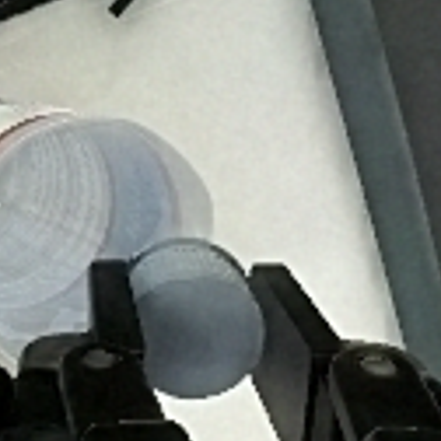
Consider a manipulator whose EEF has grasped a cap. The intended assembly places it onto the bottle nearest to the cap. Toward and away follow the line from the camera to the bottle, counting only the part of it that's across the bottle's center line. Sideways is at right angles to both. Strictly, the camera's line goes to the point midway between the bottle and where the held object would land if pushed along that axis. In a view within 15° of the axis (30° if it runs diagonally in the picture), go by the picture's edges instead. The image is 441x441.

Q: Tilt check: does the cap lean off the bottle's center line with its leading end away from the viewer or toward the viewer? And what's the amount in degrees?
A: Away, 15 degrees
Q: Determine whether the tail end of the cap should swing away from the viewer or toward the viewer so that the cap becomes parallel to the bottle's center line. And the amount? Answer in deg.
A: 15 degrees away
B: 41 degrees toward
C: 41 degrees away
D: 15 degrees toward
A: A
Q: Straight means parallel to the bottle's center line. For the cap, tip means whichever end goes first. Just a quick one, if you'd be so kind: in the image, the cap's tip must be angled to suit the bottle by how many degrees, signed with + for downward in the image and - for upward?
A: +17°
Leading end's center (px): (180, 301)
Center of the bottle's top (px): (159, 289)
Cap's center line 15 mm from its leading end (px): (193, 335)
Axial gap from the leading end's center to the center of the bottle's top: 8.4 mm
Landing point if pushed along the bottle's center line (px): (160, 289)
